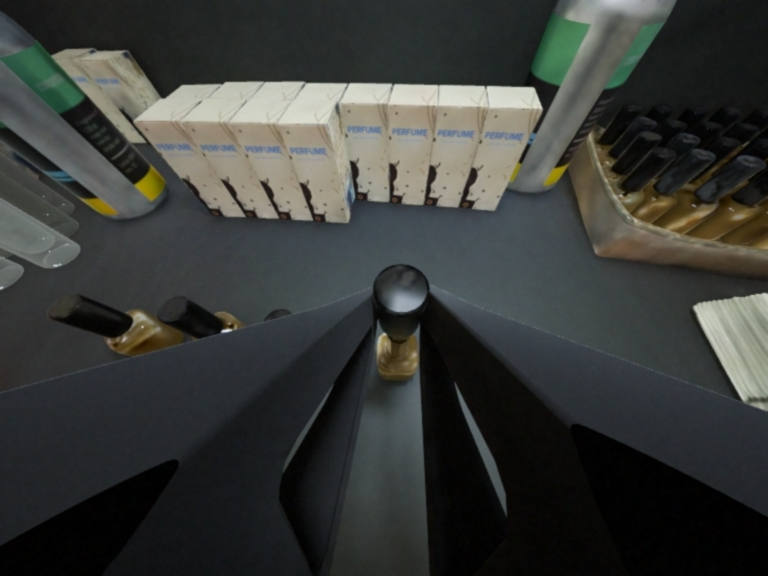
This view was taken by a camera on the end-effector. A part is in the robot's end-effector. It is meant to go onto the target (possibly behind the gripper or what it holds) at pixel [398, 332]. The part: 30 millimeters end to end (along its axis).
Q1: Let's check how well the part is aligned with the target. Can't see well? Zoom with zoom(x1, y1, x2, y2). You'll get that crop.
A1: zoom(330, 240, 480, 390)
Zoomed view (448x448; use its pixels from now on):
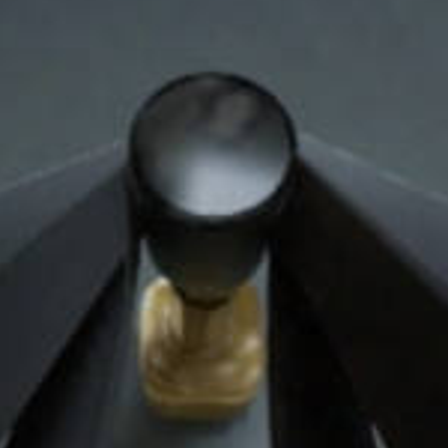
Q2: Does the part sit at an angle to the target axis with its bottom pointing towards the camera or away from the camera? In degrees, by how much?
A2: 7° away
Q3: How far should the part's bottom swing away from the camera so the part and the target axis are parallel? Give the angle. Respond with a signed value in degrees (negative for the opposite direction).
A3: -7
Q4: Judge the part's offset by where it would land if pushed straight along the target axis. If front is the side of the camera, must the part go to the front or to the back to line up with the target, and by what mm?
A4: To the back, 3 mm.
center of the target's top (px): (205, 276)
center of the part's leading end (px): (206, 235)
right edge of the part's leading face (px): (267, 240)
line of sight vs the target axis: 20°
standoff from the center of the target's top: 24 mm
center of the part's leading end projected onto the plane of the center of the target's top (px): (202, 295)
